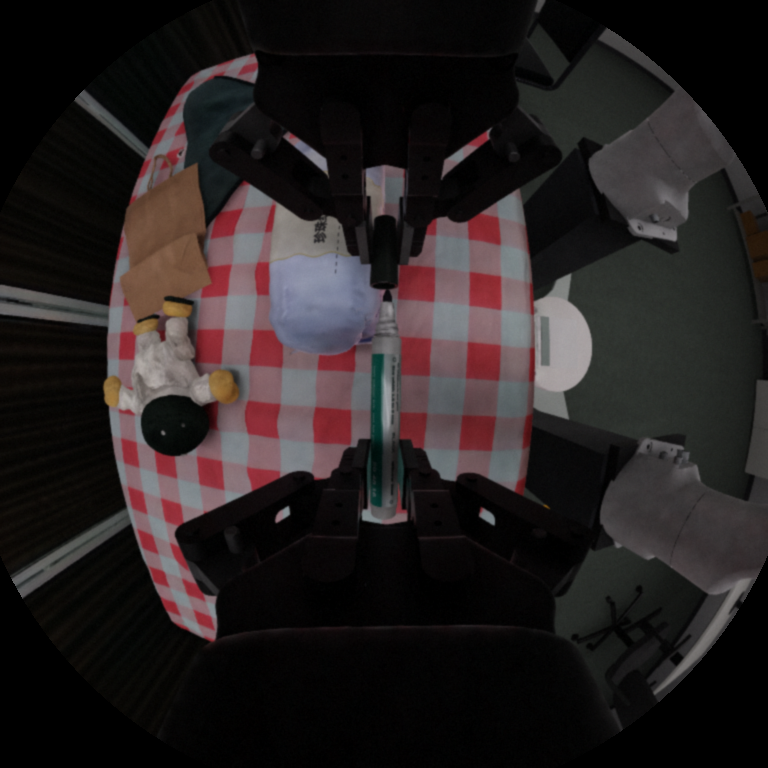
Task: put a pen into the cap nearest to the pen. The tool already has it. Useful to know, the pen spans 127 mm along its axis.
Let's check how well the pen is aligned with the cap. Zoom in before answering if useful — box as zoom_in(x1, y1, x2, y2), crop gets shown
zoom_in(340, 240, 440, 340)
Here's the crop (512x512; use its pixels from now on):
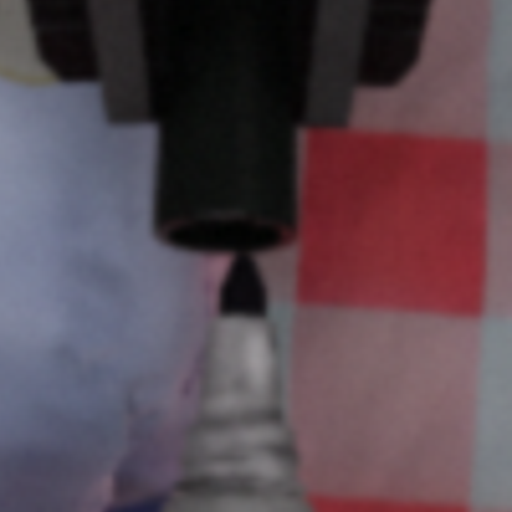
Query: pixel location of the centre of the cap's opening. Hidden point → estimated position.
(225, 236)
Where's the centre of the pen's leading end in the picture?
(243, 254)
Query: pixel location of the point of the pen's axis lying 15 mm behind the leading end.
(241, 391)
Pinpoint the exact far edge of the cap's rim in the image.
(225, 251)
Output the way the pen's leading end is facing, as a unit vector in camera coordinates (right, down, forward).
[0.02, -1.00, -0.05]
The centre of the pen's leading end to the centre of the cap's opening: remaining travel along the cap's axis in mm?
4.0 mm
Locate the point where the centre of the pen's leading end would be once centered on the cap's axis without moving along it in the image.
(225, 271)
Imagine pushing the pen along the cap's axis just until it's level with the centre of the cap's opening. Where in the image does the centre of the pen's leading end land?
(243, 218)
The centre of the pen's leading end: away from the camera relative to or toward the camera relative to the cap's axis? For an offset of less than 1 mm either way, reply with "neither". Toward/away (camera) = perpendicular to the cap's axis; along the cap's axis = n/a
Toward
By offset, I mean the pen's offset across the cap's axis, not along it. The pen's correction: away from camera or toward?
Away from the camera.
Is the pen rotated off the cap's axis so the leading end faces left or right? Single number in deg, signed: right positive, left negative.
0
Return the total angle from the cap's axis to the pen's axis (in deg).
1
